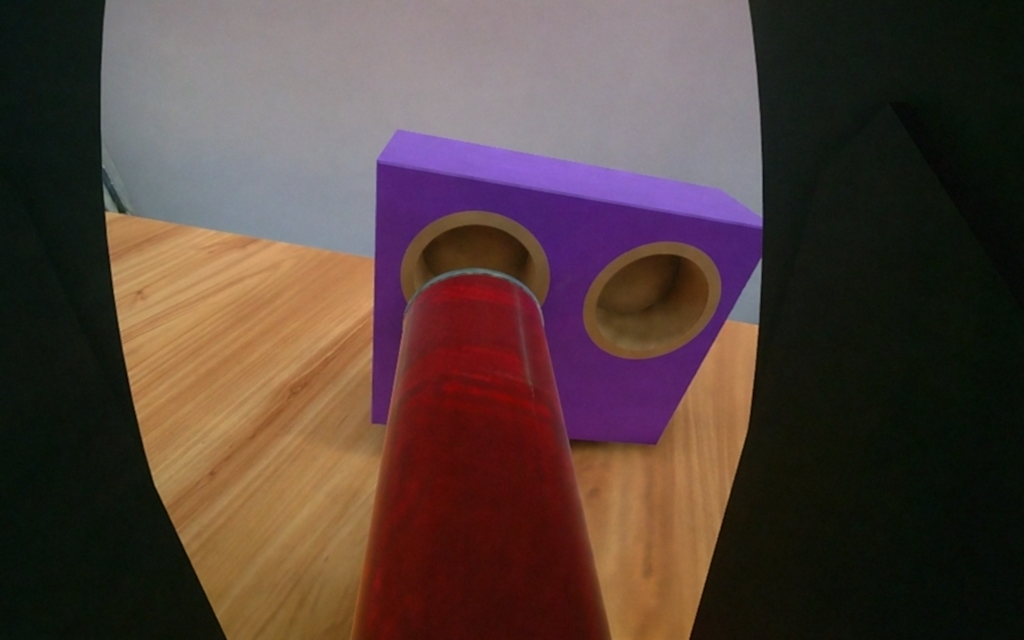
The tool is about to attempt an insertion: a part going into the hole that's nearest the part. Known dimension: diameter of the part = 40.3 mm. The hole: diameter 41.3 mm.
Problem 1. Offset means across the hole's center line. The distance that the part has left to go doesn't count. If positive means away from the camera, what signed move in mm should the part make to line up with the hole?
-0.9 mm
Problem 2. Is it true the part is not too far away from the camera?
No
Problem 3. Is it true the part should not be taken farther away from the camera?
Yes
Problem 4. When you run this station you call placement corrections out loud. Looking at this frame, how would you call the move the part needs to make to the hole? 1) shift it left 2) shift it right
2
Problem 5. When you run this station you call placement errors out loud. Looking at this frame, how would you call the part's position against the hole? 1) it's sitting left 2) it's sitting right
1
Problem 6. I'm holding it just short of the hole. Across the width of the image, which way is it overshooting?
To the left.
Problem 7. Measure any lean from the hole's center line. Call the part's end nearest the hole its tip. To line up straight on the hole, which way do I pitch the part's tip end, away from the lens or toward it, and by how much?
Away from the lens, 4.0°
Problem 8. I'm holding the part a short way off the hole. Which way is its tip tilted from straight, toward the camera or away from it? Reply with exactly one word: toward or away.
toward
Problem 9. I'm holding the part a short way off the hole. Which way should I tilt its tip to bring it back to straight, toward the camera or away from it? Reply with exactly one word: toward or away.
away
